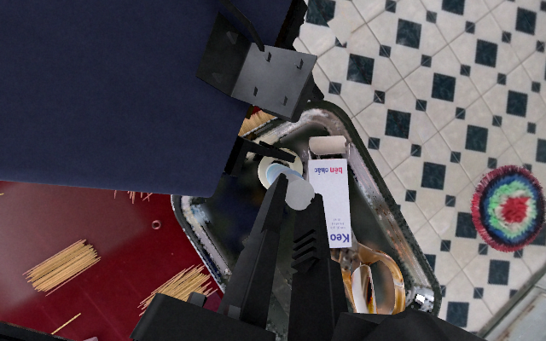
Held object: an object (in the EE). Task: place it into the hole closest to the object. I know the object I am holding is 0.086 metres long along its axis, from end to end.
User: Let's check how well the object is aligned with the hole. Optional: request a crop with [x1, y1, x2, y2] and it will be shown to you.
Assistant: [210, 110, 310, 210]
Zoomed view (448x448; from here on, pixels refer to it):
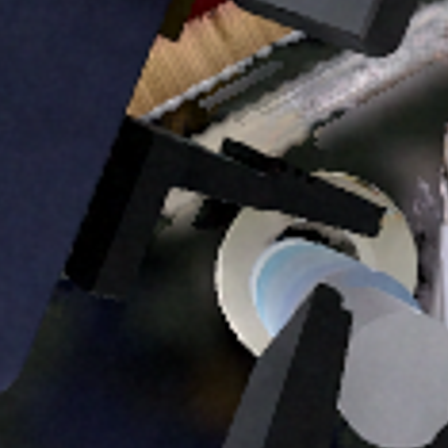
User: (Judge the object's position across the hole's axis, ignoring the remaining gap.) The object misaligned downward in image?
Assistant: Yes
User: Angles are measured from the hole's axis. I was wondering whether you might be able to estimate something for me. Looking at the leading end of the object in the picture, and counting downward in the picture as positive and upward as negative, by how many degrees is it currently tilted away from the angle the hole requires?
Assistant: -7°
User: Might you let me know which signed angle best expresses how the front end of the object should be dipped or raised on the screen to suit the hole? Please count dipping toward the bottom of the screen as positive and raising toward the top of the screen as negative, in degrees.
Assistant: +7°
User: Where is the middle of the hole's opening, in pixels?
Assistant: (319, 271)
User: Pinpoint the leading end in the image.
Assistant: (294, 284)
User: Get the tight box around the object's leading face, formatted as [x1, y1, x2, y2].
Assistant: [250, 238, 338, 329]
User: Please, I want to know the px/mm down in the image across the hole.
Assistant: 4.2
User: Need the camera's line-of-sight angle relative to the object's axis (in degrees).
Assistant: 12 degrees
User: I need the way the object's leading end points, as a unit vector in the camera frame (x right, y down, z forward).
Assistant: [-0.14, -0.12, 0.98]
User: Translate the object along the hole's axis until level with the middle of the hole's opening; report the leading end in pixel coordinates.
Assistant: (292, 284)
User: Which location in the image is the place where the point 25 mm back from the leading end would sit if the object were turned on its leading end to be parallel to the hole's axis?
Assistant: (310, 286)
